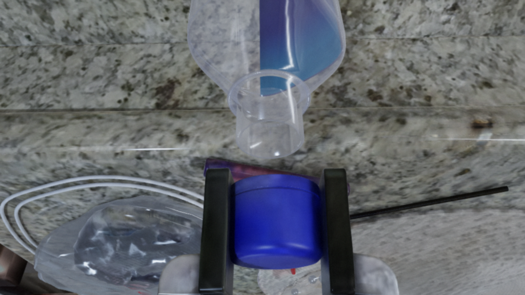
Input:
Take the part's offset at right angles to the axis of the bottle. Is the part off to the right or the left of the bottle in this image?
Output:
The right

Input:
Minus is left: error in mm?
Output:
0.9 mm

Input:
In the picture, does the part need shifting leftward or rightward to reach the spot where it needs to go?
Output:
It needs shifting leftward.

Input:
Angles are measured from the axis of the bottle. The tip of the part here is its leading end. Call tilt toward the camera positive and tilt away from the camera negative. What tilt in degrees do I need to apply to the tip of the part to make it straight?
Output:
-8°

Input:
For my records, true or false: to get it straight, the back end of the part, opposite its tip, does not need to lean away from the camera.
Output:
True

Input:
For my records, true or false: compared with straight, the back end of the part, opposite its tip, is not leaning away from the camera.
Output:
False
